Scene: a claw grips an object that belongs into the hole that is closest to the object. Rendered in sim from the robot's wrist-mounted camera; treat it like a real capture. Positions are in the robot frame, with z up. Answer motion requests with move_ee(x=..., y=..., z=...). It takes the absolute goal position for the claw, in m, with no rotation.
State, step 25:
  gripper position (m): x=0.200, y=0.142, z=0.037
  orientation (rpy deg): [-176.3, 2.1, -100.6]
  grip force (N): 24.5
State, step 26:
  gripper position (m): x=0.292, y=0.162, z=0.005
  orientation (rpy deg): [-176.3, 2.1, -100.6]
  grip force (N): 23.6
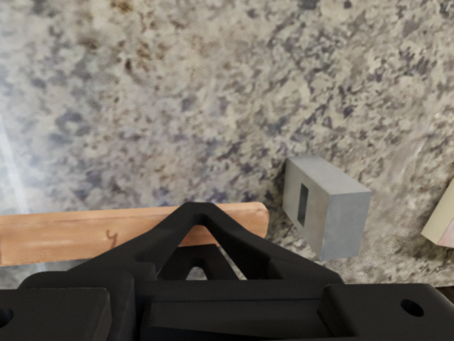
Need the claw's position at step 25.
x=0.200, y=0.142, z=0.037
